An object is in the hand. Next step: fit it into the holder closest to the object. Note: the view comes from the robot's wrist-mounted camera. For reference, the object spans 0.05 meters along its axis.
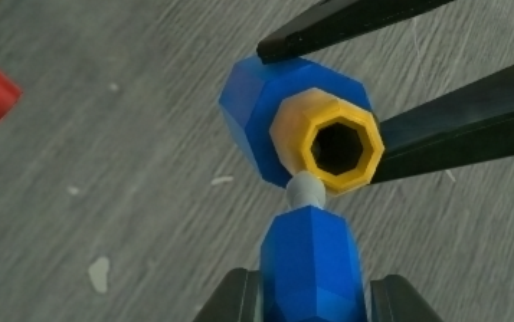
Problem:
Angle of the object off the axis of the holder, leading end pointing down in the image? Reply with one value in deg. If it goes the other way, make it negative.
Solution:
-13.5
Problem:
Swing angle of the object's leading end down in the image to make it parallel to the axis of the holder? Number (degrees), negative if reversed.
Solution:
13.5
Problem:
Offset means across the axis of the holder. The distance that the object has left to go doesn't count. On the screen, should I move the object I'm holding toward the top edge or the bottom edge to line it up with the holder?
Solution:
top
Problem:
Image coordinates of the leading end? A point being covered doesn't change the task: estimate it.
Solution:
(304, 176)
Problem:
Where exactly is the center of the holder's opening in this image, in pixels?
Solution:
(339, 150)
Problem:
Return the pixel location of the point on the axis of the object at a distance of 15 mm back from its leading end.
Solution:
(308, 237)
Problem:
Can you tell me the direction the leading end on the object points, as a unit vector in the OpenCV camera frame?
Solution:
[0.05, -0.28, 0.96]
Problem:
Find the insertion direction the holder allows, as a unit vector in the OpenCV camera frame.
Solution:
[-0.07, -0.05, 1.00]
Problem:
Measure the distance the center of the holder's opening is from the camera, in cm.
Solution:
13.1 cm
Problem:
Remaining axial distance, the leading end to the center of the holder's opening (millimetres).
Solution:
Can't tell exactly from nearly end-on: roughly 0 to 5 mm. A side view would help.
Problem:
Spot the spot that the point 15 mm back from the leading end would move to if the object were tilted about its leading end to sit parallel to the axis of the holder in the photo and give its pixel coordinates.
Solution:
(325, 204)
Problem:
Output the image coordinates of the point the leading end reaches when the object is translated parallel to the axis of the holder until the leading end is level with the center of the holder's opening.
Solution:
(302, 174)
